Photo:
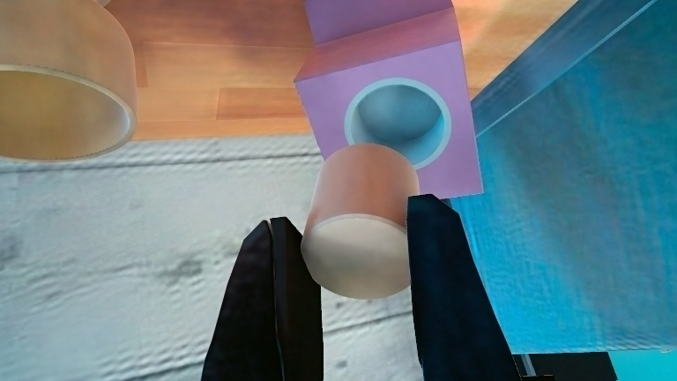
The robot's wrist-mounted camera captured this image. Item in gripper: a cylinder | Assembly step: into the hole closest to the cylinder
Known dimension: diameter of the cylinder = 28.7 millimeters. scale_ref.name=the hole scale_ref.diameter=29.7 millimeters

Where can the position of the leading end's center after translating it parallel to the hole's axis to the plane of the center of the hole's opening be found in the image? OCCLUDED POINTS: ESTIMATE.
(375, 143)
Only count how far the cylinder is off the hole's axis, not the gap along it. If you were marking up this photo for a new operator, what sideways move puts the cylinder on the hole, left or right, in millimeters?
Right, 6 mm
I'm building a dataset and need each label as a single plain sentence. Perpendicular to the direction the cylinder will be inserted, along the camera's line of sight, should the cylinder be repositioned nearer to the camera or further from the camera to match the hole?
It should be repositioned nearer to the camera.
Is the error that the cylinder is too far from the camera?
Yes
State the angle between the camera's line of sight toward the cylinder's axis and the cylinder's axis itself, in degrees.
37°
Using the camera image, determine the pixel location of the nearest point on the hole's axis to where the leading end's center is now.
(392, 171)
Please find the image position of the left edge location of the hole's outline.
(350, 122)
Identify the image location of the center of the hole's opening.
(396, 128)
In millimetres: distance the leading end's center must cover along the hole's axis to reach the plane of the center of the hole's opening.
24 mm
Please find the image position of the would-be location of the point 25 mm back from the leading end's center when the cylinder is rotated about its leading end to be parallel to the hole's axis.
(356, 248)
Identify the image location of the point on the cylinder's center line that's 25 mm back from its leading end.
(361, 250)
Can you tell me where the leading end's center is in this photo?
(367, 186)
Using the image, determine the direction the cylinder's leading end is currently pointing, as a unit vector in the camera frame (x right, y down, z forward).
[0.11, -0.61, 0.79]
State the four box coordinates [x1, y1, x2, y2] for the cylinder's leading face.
[317, 143, 418, 224]
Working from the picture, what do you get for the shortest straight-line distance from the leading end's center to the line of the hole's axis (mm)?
9 mm
